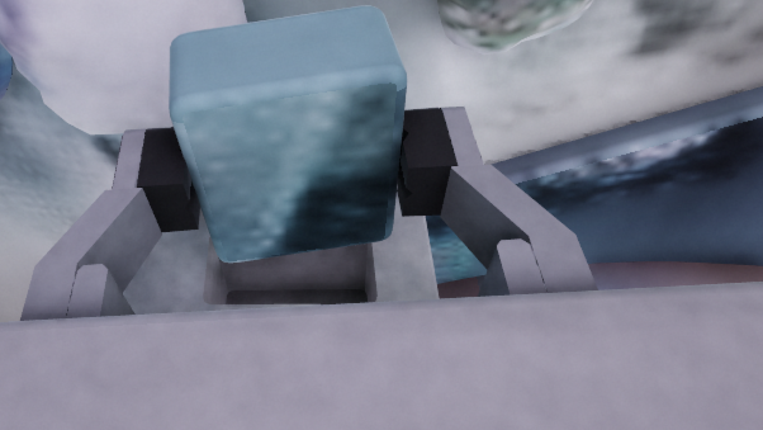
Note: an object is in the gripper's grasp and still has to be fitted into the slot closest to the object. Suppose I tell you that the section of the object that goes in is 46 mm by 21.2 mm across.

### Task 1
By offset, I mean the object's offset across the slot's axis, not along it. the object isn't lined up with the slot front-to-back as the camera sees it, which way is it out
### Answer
back, away from the camera

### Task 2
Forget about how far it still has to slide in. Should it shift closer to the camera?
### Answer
Yes

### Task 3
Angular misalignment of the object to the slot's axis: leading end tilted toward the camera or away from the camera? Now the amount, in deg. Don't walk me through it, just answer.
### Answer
away, 1.2°

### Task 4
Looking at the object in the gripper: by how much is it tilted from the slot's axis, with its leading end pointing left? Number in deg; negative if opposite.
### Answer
-1.5

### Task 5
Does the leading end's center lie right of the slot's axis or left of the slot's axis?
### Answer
right

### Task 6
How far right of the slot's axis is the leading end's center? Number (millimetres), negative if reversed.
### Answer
4.4

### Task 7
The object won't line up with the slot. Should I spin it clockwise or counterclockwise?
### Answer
Spin it 7.5° clockwise.

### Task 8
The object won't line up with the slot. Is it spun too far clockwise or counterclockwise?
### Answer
It's spun 7.5° too far counterclockwise.

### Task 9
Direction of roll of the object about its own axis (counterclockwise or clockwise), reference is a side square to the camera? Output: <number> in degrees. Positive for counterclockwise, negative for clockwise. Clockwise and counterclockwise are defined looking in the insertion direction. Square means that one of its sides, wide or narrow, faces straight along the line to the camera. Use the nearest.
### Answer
1.1

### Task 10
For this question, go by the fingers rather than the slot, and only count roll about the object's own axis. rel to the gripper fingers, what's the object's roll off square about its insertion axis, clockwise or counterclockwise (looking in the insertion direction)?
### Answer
counterclockwise

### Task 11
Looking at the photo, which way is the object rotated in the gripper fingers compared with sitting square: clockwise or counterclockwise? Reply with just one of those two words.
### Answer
counterclockwise
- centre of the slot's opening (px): (289, 265)
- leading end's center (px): (300, 220)
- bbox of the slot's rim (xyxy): [201, 228, 378, 304]
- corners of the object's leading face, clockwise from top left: (219, 200), (372, 177), (389, 242), (222, 267)
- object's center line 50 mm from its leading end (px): (283, 93)
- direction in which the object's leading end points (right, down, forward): [0.11, 0.67, 0.73]
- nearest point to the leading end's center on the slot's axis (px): (285, 236)
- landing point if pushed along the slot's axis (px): (303, 249)
